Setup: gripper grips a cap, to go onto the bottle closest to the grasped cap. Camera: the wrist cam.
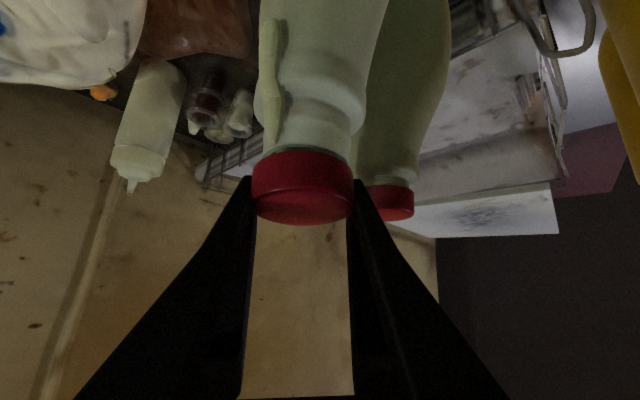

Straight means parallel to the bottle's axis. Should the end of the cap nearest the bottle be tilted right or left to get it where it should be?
right
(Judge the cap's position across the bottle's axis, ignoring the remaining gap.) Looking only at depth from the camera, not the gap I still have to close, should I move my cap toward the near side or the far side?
Toward the near side.
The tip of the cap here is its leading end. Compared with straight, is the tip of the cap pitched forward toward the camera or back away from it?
The tip is pitched back away from the camera.
